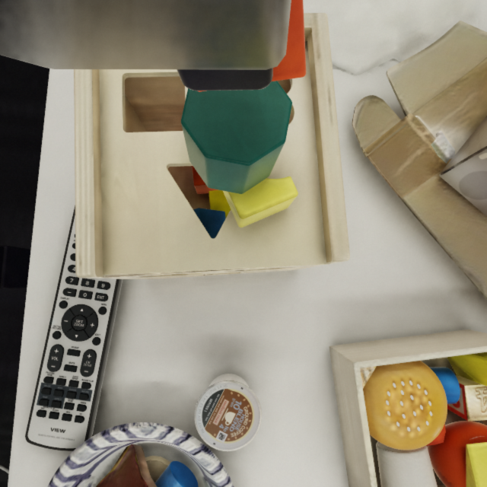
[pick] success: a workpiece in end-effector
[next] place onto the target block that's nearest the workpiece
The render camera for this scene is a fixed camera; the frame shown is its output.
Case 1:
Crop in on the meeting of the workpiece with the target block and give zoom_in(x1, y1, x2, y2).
zoom_in(110, 0, 360, 250)
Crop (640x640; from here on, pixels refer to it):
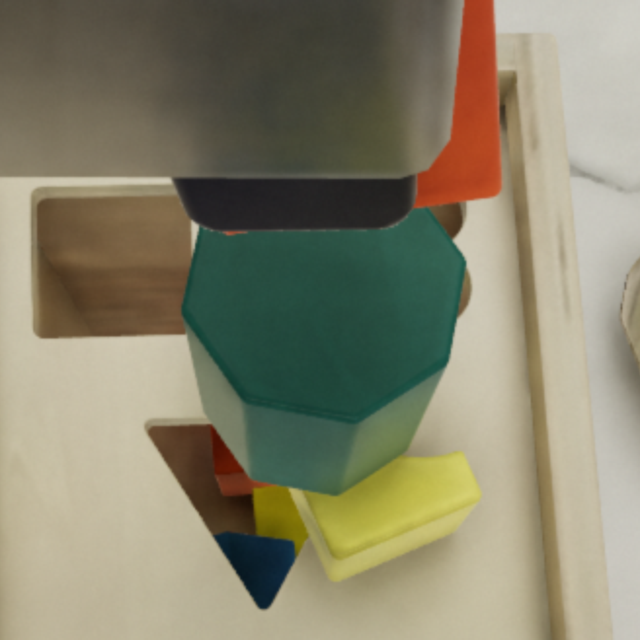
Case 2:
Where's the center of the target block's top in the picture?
x=324, y=282
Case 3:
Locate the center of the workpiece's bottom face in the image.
x=355, y=98
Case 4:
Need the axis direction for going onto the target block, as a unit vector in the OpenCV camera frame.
[-0.04, 0.11, 0.99]
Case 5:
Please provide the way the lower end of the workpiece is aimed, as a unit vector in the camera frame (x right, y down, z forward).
[0.20, 0.14, 0.97]
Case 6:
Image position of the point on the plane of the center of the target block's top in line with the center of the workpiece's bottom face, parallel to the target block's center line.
x=344, y=243
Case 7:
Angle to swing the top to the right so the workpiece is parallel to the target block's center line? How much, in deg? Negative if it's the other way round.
14
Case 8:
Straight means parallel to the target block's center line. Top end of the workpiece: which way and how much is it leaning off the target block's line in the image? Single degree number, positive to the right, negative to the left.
-14°
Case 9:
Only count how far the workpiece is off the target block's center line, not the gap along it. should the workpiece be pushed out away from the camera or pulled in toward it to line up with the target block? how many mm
pulled in toward the camera, 6 mm
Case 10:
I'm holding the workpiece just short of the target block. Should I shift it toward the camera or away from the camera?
I should shift it toward the camera.
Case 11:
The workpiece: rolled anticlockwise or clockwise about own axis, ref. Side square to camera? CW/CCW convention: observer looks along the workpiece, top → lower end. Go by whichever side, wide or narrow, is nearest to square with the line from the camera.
clockwise
